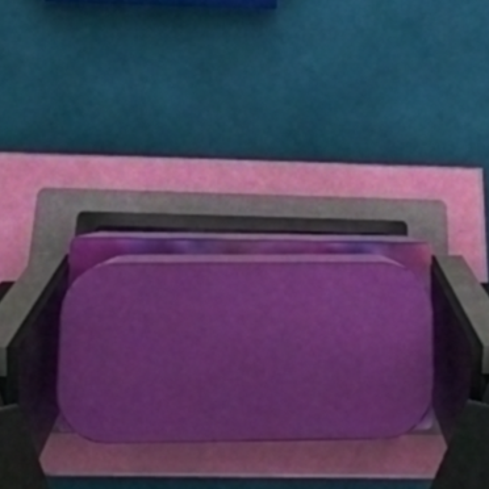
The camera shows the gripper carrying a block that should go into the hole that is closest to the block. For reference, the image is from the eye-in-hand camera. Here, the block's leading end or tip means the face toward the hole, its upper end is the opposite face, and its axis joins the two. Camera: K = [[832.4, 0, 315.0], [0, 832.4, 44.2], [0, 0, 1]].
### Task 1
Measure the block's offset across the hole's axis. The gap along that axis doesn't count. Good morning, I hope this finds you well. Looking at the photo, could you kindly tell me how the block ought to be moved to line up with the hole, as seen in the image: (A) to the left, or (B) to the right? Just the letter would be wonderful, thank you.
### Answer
A

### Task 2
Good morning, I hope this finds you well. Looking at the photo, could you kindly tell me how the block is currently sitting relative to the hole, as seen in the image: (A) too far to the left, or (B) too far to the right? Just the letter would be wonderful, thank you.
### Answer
B

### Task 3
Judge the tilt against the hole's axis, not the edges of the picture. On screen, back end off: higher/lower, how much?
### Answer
Lower, 9°

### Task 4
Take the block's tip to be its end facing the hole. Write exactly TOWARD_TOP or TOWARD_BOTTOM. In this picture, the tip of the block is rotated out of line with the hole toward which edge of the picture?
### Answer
TOWARD_TOP

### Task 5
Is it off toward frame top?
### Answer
No

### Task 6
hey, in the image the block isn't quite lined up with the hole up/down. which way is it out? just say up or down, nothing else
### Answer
down
